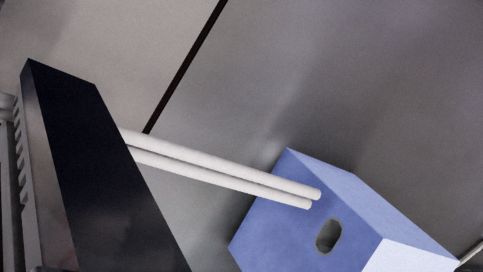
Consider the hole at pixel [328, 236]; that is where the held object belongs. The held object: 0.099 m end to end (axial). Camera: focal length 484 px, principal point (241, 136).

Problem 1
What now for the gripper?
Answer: Swing the held object's tail end 3 deg away from the camera, pivoting on its leading end. Shift the held object 8 mm down in the image and 2 mm toward the camera. Then guide it straight in.
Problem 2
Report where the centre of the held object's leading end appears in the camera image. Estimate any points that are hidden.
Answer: (313, 199)
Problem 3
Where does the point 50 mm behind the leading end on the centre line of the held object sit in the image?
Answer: (146, 149)
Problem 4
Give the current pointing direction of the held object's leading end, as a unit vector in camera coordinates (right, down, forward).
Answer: [0.77, 0.28, 0.58]
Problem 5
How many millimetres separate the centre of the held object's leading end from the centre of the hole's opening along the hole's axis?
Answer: 7 mm
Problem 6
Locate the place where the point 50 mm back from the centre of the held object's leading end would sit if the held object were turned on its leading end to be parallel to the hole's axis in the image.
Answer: (144, 143)
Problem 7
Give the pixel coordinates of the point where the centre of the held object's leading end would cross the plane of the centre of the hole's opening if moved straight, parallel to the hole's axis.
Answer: (331, 205)
